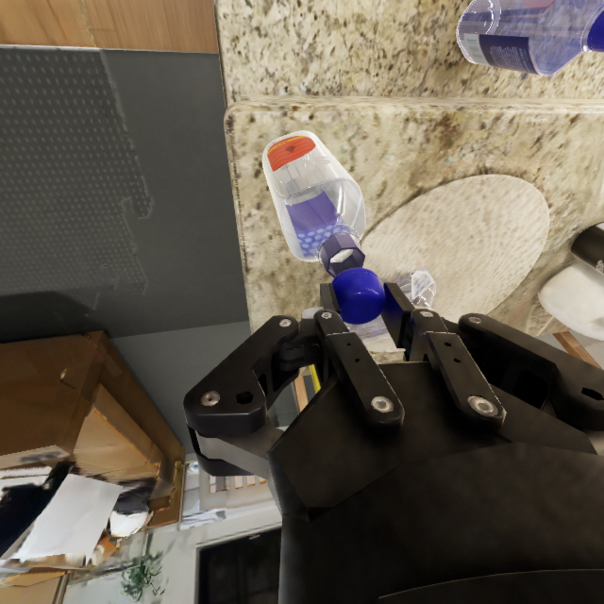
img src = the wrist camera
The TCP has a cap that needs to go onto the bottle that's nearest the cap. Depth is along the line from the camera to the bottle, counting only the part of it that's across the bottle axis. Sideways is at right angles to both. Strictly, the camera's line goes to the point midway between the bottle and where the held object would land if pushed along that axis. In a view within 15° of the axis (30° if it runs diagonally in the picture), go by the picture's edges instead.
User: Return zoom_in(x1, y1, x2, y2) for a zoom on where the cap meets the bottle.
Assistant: zoom_in(320, 220, 420, 320)
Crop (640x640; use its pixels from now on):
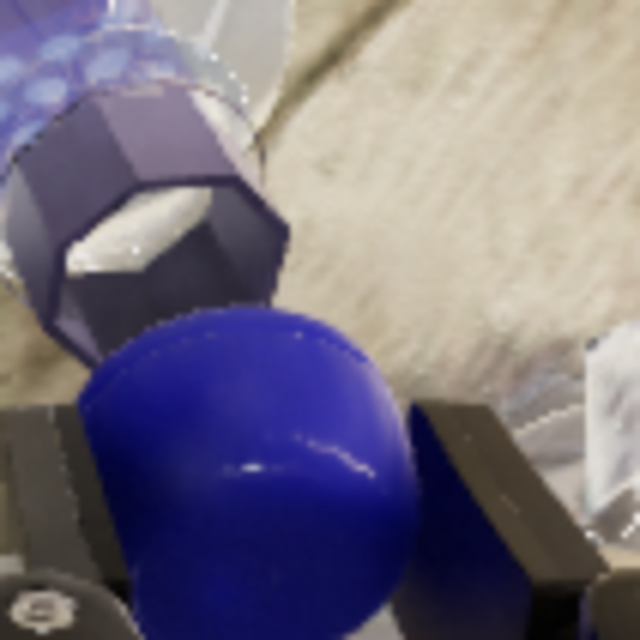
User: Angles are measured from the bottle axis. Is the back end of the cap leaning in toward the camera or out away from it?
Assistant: toward
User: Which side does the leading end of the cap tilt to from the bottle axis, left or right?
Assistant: right
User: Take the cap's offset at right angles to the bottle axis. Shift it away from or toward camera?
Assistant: Toward
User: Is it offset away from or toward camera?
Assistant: Away
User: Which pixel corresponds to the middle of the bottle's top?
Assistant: [166, 281]
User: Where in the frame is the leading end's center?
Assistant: [223, 425]
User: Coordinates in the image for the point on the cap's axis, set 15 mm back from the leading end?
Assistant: [246, 536]
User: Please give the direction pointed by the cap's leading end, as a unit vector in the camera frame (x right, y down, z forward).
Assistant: [-0.01, -0.71, 0.71]
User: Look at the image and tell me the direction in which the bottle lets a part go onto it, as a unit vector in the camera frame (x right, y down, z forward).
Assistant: [-0.21, -0.69, 0.69]
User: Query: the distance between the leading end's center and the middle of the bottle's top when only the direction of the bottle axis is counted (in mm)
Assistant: 16.4
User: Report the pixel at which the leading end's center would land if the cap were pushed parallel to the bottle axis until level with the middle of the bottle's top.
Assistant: [169, 321]
